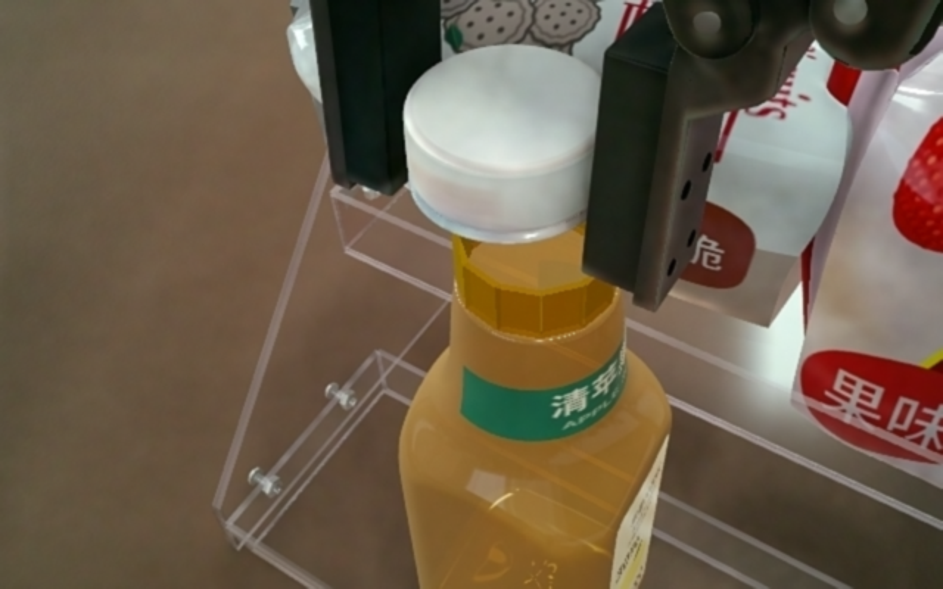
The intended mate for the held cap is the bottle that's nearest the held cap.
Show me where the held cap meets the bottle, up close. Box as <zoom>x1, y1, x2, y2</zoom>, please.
<zoom>390, 0, 780, 390</zoom>
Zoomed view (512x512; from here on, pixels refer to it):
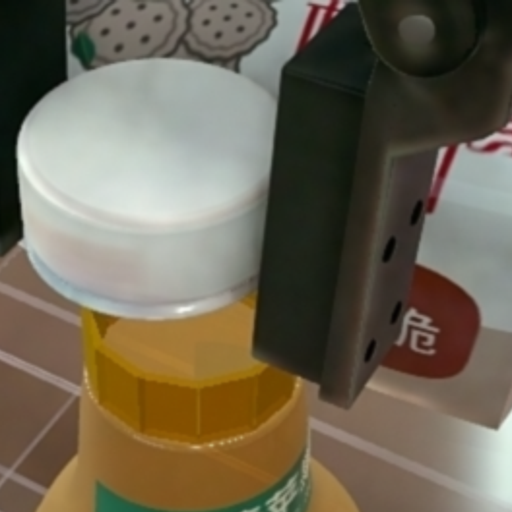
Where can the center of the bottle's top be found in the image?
[193, 303]
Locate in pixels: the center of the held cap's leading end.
[157, 228]
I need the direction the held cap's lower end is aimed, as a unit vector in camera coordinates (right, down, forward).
[0.04, 0.67, 0.74]
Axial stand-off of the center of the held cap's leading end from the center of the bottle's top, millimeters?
8.4 mm
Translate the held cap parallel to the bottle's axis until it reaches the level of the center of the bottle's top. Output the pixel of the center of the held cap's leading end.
[158, 270]
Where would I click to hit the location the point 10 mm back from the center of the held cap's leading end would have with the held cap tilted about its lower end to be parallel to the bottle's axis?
[156, 174]
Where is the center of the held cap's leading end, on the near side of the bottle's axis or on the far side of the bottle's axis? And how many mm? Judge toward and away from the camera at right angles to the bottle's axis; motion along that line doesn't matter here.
Far side, 7.3 mm
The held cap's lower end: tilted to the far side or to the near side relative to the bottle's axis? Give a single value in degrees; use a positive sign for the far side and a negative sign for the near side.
-1
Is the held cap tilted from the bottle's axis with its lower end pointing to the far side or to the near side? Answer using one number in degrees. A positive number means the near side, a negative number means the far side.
+1
